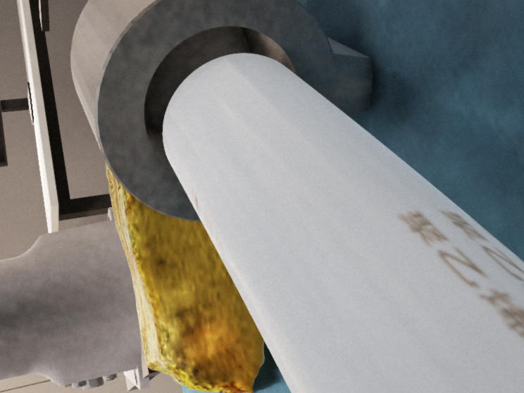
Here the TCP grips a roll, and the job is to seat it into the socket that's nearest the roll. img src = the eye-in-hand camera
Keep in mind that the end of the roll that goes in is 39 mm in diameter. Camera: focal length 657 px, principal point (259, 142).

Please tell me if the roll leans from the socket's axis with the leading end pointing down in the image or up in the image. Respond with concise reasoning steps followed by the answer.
Leading end at (234, 123)
50 mm back along its center line: (316, 224)
If it were straight, that would be at (321, 211)
The difference has a component of 12.9 px down in the image
At about 4.63 px/mm, that's 12.9 / 4.63 = 2.8 mm
Its tail end leans asin(2.8 / 50) = 3° that way, so its leading end points up in the image
Answer: up
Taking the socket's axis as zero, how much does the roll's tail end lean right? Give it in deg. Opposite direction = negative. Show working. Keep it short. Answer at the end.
Leading end at (234, 123)
50 mm back along its center line: (316, 224)
If it were straight, that would be at (321, 211)
The difference has a component of 4.3 px left
At about 4.84 px/mm, that's 4.3 / 4.84 = 0.9 mm
Its tail end leans asin(0.9 / 50) = 1° that way, so its leading end points right
Answer: -1
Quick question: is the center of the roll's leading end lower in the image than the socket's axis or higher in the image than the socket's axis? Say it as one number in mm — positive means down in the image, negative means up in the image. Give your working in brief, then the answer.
Leading end at (234, 123), socket at (225, 108)
Gap along the axis ≈ 6.4 mm
Pushed straight in, it lands at (226, 115)
Its miss has a component of 7.2 px down in the image
Scale that way ≈ 3.58 px/mm
Offset = 7.2 / 3.58 = 2.0 mm
Answer: 2.0
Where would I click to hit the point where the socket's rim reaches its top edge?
(223, 26)
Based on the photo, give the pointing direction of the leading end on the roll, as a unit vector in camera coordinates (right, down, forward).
[-0.34, -0.41, 0.84]
